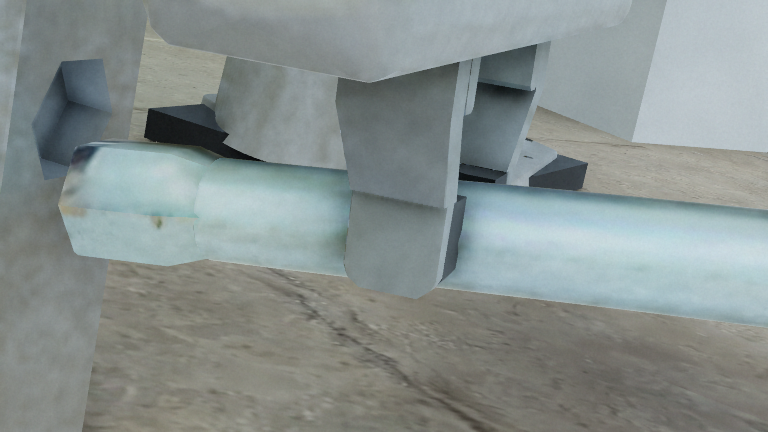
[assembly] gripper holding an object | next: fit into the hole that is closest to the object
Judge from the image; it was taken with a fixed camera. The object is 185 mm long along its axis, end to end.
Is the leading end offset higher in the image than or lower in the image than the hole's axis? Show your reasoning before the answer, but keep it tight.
Leading end at (90, 195), hole at (73, 118)
Gap along the axis ≈ 15.7 mm
Pushed straight in, it lands at (31, 176)
Its miss has a component of 67.7 px toward the bottom of the picture
Scale that way ≈ 4.49 px/mm
Offset = 67.7 / 4.49 = 15.1 mm
Answer: Lower
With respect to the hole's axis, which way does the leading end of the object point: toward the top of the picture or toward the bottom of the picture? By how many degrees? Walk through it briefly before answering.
Leading end at (90, 195)
50 mm back along its center line: (304, 219)
If it were straight, that would be at (294, 260)
The difference has a component of 42.3 px toward the top of the picture
At about 4.91 px/mm, that's 42.3 / 4.91 = 8.6 mm
Its back end leans asin(8.6 / 50) = 10° that way, so its leading end points toward the bottom of the picture
Answer: Down, 10°
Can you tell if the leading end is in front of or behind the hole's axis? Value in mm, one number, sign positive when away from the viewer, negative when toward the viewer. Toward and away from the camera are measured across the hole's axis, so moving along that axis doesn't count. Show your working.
Leading end at (90, 195), hole at (73, 118)
Gap along the axis ≈ 15.7 mm
Pushed straight in, it lands at (31, 176)
Its miss has a component of 23.5 px toward the viewer
Scale that way ≈ 2.55 px/mm
Offset = 23.5 / 2.55 = 9.2 mm
Answer: -9.2
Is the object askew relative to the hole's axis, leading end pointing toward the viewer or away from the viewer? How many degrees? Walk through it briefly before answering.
If it were straight, the object would be seen about 59° from end-on
It's seen about 59° from end-on
Its back end leans 59 - 59 = 0°
Answer: 0°
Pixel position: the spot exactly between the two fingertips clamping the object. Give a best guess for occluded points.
(425, 270)
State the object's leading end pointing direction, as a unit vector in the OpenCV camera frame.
[-0.94, -0.10, 0.31]
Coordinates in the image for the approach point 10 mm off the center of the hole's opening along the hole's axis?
(110, 129)
